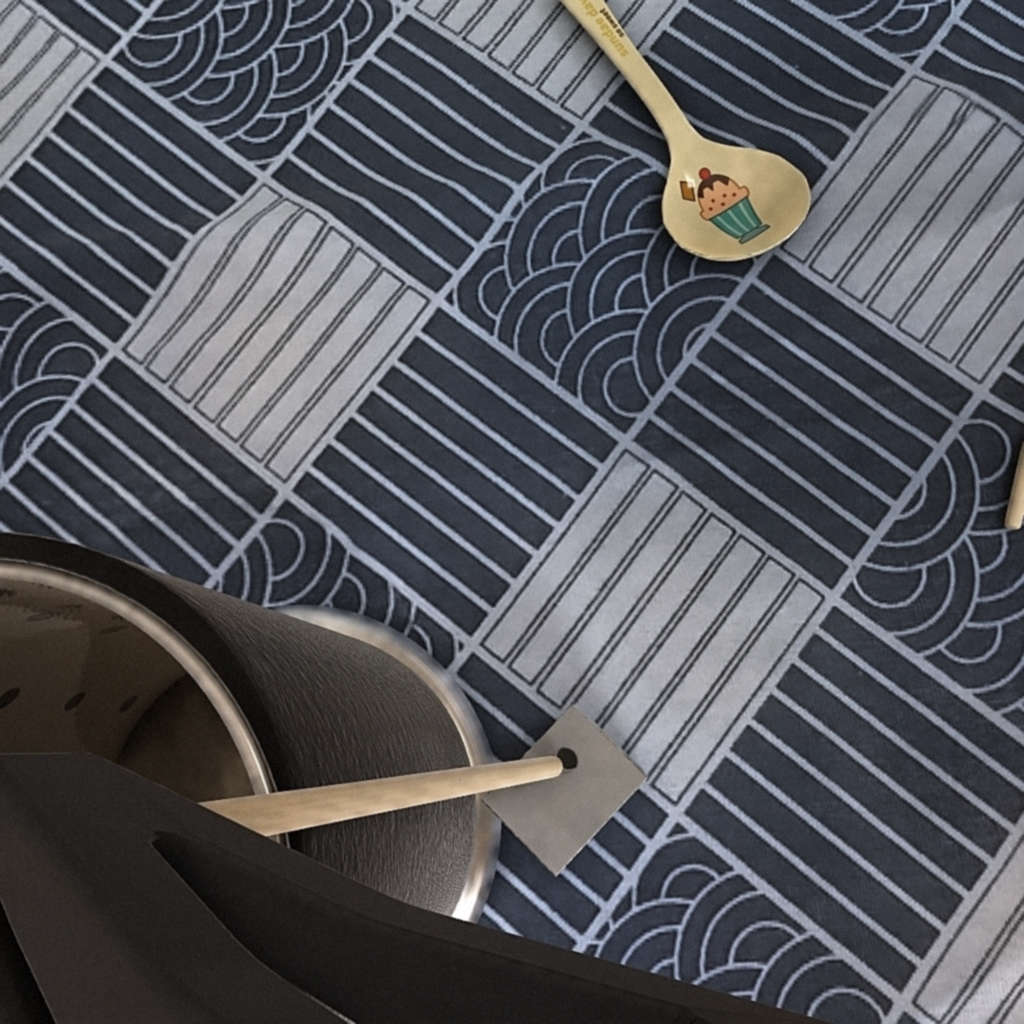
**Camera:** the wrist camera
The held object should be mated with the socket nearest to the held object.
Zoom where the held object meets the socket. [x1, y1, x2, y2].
[490, 710, 590, 810]
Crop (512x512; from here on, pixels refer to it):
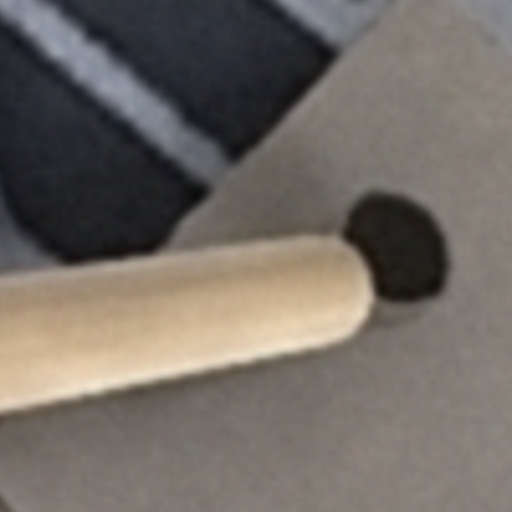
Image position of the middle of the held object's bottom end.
(324, 289)
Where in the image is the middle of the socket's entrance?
(381, 260)
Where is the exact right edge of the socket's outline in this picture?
(449, 260)
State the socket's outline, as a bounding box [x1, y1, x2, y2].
[314, 191, 448, 329]
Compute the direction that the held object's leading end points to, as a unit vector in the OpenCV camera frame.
[0.29, 0.19, 0.94]
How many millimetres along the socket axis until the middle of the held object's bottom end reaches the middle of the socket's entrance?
Unclear from nearly end-on: roughly 0 to 7 mm. A look from the side would settle it.
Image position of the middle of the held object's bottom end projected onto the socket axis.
(378, 263)
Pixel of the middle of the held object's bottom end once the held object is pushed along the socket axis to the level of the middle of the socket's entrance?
(328, 286)
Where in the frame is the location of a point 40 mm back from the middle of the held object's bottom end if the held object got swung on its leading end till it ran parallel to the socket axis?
(268, 332)
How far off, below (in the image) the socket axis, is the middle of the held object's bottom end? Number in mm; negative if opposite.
1
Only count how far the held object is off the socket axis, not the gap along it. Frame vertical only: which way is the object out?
Toward the bottom
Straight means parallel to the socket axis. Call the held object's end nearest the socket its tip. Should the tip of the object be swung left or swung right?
It should be swung left.
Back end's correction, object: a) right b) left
a
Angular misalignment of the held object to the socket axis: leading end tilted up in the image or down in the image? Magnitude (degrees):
0°
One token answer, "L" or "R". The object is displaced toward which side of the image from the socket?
L
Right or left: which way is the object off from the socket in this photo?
It's off to the left.
